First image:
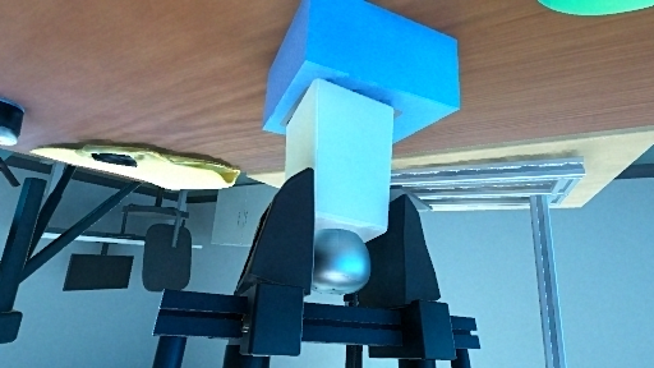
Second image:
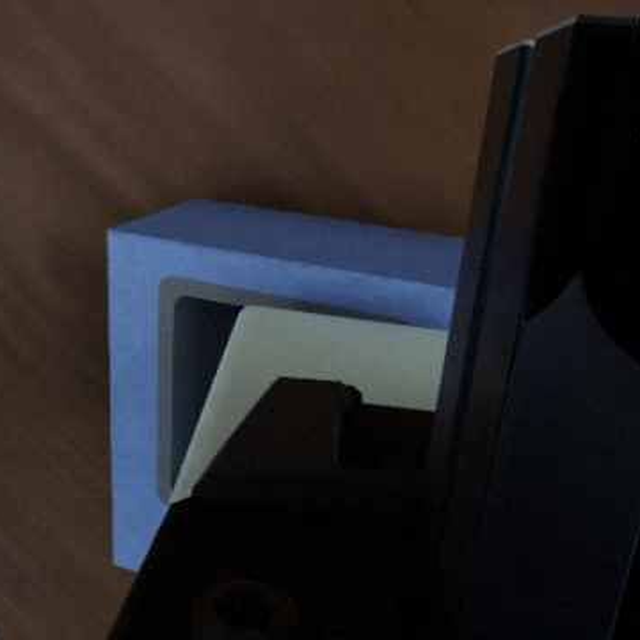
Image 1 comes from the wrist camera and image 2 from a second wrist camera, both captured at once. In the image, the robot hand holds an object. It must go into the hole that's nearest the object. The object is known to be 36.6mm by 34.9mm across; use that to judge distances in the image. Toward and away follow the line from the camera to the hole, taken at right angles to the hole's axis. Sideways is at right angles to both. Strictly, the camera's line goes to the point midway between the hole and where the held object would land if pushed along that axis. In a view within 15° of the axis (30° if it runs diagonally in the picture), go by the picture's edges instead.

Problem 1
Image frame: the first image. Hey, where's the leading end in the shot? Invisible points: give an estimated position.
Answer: (337, 117)
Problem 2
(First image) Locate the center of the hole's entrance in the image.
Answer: (337, 119)
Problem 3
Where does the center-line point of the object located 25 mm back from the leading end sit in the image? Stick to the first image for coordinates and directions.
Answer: (335, 165)
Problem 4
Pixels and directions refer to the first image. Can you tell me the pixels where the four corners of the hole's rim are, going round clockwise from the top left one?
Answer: (312, 89), (395, 113), (354, 140), (285, 124)
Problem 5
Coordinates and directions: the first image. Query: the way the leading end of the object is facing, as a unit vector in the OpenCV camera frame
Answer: [0.05, -0.88, 0.48]
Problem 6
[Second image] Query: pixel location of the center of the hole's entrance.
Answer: (271, 422)
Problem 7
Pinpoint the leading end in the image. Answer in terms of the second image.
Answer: (337, 425)
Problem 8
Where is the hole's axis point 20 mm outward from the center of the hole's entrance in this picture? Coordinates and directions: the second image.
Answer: (223, 480)
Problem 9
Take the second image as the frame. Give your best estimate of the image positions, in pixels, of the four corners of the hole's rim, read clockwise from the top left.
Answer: (173, 293), (395, 336), (366, 548), (170, 493)
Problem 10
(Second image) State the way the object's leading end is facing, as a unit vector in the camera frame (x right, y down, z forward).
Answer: [0.08, -0.25, 0.96]
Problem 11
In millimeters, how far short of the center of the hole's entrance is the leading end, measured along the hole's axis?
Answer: 5.7 mm
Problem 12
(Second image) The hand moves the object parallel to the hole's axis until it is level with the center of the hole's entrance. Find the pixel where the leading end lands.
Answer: (346, 410)
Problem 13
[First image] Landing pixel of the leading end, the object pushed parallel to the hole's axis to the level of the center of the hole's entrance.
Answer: (338, 105)
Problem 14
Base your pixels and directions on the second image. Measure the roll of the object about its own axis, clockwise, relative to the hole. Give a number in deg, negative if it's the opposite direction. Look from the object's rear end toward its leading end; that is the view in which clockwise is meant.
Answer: 1
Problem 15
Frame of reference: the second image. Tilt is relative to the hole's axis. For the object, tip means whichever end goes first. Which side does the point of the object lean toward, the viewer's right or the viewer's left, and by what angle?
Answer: The viewer's left, 10°
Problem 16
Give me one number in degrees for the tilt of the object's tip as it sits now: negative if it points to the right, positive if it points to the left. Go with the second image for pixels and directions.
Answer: +10°
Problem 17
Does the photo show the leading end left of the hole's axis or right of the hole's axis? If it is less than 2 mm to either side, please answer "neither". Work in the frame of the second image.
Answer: right
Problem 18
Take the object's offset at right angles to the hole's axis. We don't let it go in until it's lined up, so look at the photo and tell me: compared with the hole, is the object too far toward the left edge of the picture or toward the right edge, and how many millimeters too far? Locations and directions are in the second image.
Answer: Toward the right edge, 9.1 mm
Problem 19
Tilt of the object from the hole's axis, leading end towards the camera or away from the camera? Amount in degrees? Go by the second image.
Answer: 11° away
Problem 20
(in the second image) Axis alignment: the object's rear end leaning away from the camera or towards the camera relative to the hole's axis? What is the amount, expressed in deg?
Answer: 11° towards
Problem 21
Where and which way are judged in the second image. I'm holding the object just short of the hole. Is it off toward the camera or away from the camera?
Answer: It's off toward the camera.
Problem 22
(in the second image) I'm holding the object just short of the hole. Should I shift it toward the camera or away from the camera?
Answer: I should shift it away from the camera.
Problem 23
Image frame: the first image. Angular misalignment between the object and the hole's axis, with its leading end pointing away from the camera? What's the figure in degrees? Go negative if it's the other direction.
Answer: 15
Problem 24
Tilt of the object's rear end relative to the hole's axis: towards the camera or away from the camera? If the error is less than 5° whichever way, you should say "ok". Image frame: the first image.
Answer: towards
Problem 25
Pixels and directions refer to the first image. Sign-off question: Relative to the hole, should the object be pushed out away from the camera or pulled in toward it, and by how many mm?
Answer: Out away from the camera, 14.4 mm
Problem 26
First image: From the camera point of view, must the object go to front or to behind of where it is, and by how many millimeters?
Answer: To behind, 14.4 mm
